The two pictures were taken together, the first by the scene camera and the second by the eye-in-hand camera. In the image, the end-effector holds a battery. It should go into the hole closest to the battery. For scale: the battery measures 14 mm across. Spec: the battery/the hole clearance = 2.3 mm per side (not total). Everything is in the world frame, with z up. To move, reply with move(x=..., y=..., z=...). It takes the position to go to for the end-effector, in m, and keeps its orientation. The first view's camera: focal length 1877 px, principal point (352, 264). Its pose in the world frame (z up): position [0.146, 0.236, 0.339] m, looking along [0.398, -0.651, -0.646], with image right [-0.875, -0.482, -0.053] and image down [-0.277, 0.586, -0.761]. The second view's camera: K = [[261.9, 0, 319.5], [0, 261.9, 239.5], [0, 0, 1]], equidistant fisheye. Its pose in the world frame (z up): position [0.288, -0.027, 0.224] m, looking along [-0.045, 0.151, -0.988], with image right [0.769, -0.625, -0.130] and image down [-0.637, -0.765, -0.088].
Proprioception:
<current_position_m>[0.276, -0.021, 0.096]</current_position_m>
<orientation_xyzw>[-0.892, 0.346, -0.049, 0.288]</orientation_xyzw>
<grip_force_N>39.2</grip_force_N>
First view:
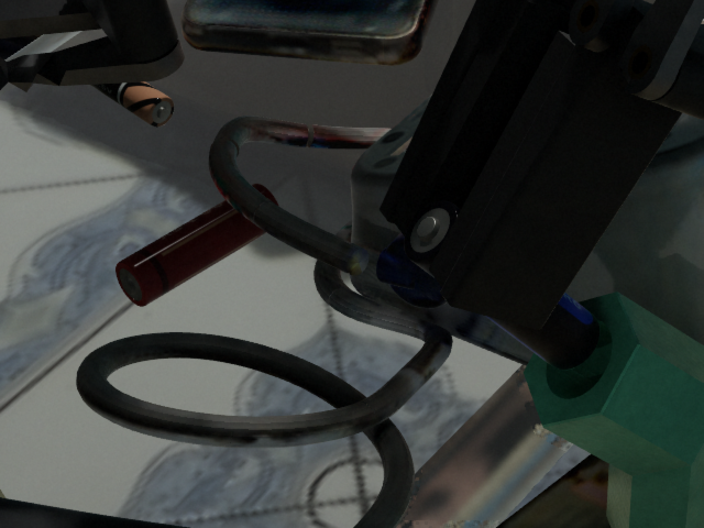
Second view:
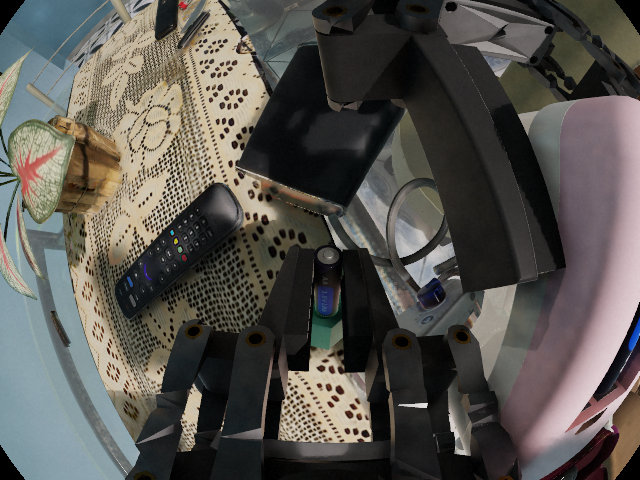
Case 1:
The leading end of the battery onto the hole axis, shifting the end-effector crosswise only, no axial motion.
move(x=0.276, y=-0.019, z=0.095)

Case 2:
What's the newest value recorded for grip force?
39.2 N
